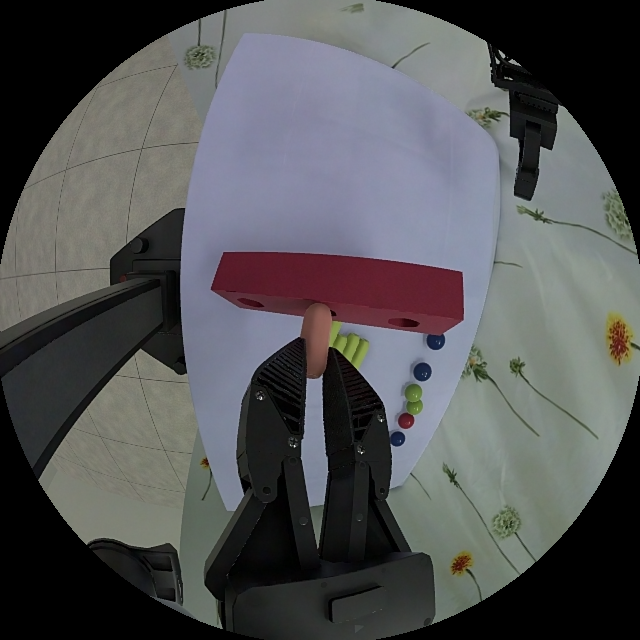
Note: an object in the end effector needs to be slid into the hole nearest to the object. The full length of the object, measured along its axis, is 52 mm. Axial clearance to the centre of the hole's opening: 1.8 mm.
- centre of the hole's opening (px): (321, 311)
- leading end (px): (319, 307)
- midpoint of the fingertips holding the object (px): (314, 345)
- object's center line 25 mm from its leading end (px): (315, 338)
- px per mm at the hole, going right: 1.2
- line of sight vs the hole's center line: 75°
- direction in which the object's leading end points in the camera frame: [0.13, -0.85, 0.50]
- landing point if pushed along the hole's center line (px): (320, 305)
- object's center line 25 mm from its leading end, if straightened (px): (313, 340)
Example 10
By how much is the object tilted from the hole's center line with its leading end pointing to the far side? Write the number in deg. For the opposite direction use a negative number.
17
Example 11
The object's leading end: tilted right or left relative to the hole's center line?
left
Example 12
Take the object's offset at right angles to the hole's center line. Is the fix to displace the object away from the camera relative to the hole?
Yes
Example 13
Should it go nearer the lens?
No
